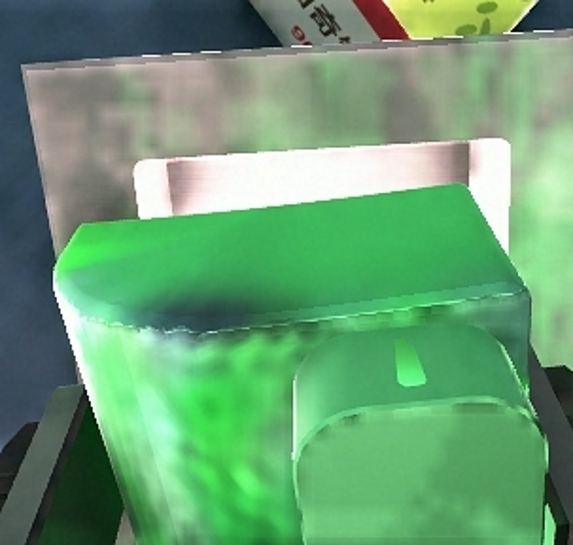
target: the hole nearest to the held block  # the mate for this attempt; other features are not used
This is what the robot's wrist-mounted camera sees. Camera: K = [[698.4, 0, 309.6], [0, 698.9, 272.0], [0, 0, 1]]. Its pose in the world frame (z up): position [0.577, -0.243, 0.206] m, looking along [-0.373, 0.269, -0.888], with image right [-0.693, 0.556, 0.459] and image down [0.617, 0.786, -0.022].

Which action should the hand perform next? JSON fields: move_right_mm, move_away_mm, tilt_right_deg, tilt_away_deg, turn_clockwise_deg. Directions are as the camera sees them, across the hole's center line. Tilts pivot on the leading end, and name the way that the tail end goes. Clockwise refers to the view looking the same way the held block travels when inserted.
{"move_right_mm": 6.8, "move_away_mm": -3.7, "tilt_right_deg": 1, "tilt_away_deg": -8, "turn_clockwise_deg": 3}
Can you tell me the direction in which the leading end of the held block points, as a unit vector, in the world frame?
[-0.60, -0.12, -0.79]
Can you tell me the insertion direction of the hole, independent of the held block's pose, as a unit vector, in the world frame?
[-0.53, 0.00, -0.85]
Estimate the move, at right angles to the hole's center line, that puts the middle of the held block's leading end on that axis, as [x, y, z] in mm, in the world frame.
[-6.5, 0.4, 4.1]
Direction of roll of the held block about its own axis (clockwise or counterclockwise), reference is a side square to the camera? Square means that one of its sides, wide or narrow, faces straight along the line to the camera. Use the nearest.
Counterclockwise
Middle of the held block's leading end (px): (296, 376)
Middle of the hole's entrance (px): (331, 339)
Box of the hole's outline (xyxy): [131, 137, 511, 510]
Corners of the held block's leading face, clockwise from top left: (76, 221), (468, 178), (471, 500), (163, 529)
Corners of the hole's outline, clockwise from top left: (131, 160), (511, 137), (500, 490), (180, 510)
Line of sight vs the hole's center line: 24°
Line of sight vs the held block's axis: 35°
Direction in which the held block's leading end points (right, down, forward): [-0.01, -0.45, 0.89]
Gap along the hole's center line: 7 mm
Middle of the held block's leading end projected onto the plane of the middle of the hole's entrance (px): (296, 359)
